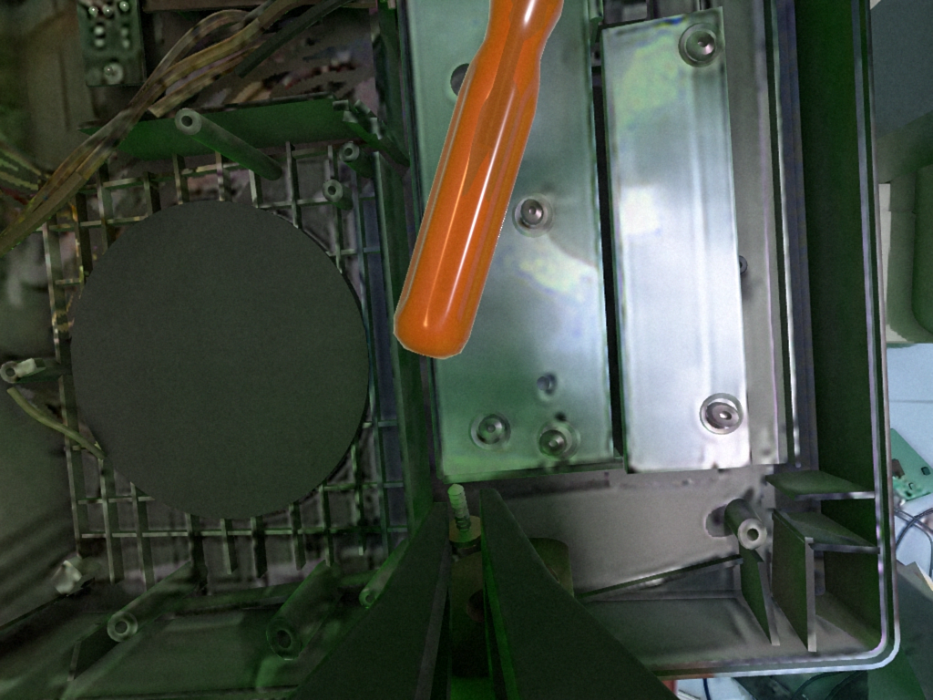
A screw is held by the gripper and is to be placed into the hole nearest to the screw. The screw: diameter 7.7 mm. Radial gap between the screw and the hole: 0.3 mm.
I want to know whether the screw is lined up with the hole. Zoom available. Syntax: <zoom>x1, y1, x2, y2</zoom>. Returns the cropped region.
<zoom>390, 440, 600, 650</zoom>
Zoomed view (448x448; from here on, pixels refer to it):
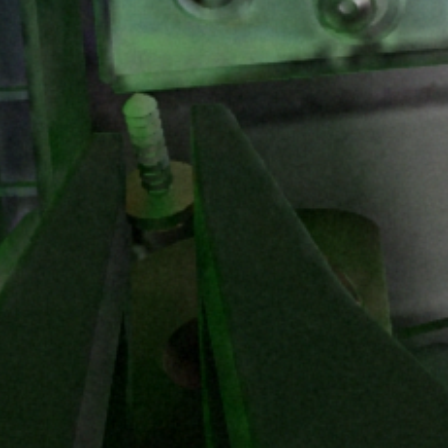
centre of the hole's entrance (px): [206, 349]
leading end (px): [164, 211]
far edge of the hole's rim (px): [194, 317]
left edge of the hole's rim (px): [163, 367]
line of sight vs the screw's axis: 51 deg
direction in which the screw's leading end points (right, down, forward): [0.19, 0.91, 0.36]
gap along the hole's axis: 13.1 mm
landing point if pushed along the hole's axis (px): [202, 316]
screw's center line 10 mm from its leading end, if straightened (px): [133, 125]

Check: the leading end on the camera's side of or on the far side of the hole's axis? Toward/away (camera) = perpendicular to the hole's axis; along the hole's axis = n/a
far side

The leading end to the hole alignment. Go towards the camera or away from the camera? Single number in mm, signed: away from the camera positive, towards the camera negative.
-4.0

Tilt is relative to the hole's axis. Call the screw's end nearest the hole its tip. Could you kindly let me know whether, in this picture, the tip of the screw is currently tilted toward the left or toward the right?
The tip is tilted toward the left.

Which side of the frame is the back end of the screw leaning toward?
Right
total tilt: 5 deg
